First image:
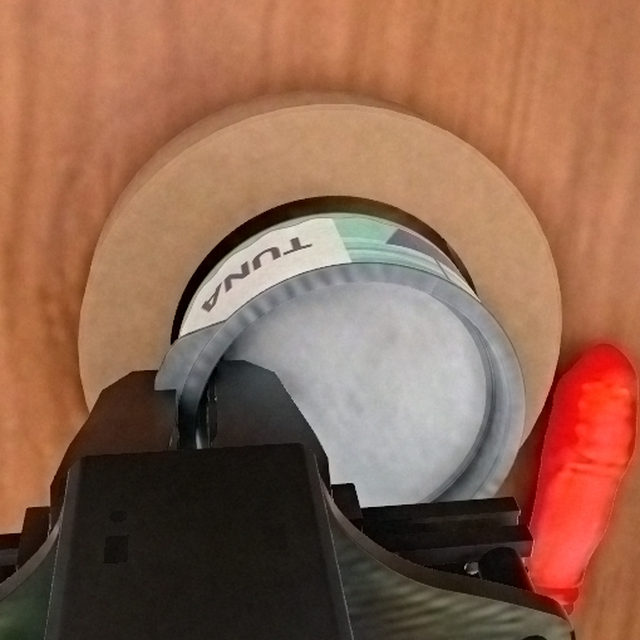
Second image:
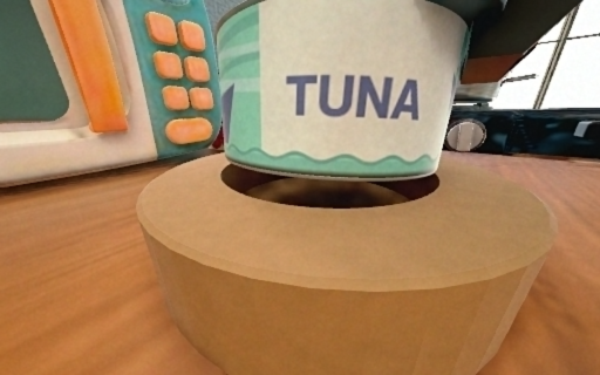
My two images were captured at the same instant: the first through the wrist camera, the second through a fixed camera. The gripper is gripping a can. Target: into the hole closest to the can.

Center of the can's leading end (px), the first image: (330, 355)
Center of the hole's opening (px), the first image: (330, 350)
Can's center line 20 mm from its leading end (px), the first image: (346, 398)
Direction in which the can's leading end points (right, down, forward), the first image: [-0.19, -0.40, 0.90]
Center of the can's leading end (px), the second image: (325, 158)
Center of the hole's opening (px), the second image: (324, 165)
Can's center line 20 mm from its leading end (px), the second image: (329, 96)
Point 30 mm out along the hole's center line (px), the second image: (327, 68)
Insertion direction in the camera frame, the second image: [0.00, 0.94, 0.35]
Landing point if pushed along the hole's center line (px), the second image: (325, 165)
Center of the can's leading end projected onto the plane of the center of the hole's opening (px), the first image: (328, 350)
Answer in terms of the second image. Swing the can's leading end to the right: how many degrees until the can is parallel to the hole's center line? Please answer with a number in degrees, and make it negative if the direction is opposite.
1
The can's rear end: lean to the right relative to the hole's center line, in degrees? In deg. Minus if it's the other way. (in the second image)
1
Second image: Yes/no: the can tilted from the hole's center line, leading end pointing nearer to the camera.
Yes
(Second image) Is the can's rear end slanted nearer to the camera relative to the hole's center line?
No
